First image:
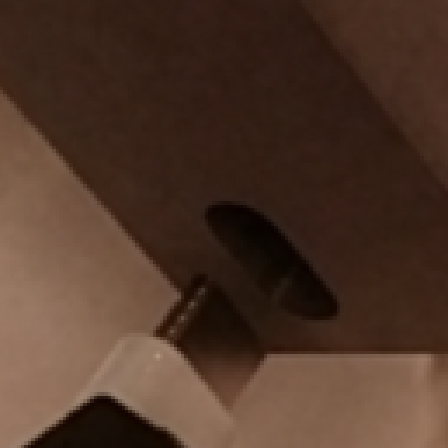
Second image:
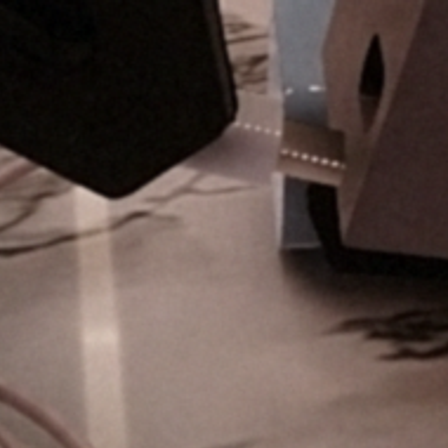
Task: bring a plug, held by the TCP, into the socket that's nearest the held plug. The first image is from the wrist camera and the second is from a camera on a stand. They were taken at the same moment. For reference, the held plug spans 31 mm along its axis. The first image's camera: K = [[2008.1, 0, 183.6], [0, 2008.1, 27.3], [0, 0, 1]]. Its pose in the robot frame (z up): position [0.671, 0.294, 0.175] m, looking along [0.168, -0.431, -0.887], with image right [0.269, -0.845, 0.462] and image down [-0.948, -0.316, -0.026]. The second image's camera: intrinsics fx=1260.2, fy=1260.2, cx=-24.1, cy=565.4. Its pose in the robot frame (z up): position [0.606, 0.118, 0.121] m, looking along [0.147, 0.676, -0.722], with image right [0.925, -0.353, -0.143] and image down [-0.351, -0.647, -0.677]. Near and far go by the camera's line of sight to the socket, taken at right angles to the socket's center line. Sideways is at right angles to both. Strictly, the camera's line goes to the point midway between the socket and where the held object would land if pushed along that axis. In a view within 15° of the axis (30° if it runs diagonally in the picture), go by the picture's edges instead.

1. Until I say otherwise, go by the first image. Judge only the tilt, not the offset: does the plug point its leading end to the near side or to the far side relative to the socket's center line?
far side
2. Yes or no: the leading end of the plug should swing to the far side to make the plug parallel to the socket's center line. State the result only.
no
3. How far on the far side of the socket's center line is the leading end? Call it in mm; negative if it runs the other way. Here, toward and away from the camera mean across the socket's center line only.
+7.6
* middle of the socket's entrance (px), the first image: (271,262)
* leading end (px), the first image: (231,315)
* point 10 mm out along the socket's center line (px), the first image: (196,374)
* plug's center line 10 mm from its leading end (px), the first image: (160,418)
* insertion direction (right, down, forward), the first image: [0.52, -0.68, 0.52]
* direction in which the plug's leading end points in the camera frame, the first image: [0.50, -0.62, 0.61]
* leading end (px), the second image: (341,158)
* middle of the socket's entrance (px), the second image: (371,83)
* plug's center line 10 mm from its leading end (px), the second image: (249,137)
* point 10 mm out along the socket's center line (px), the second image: (274,72)
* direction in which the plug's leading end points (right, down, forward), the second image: [0.97, 0.22, 0.00]
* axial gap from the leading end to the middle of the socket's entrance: 1.4 mm
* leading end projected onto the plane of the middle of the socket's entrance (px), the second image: (355,160)
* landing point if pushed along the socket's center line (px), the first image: (241,300)
